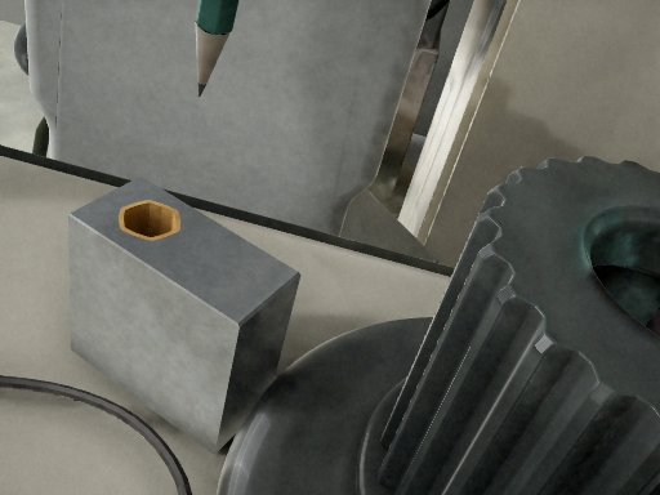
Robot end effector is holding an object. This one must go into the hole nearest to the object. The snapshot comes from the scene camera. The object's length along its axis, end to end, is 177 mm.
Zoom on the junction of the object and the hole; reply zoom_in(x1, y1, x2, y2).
zoom_in(20, 0, 390, 370)
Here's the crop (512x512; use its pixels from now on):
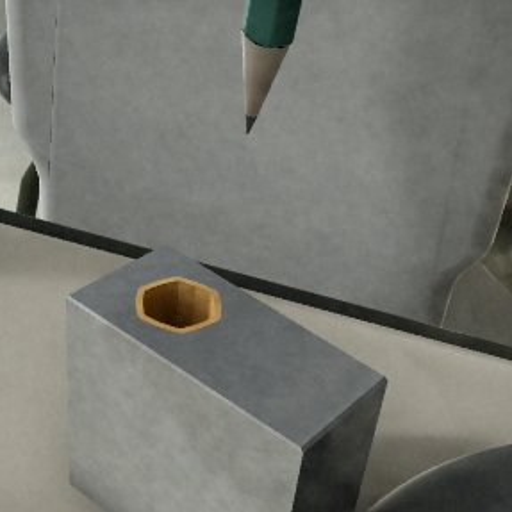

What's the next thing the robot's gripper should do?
Swing the object's rear end 3° to the left and 11° further from the camera, pivoting on its leading end. Shift the object 8.1 mm to the left and 2.2 mm nearer to the camera. Then push it straight in.

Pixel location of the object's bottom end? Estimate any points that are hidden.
(247, 133)

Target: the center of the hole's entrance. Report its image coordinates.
(178, 303)

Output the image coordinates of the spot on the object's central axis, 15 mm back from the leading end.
(263, 51)

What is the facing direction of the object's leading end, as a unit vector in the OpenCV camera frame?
[-0.29, 0.61, 0.74]

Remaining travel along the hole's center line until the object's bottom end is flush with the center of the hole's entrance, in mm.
32.2 mm

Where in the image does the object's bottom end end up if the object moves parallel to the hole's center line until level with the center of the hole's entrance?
(228, 300)

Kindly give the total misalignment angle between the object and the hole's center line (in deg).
11°
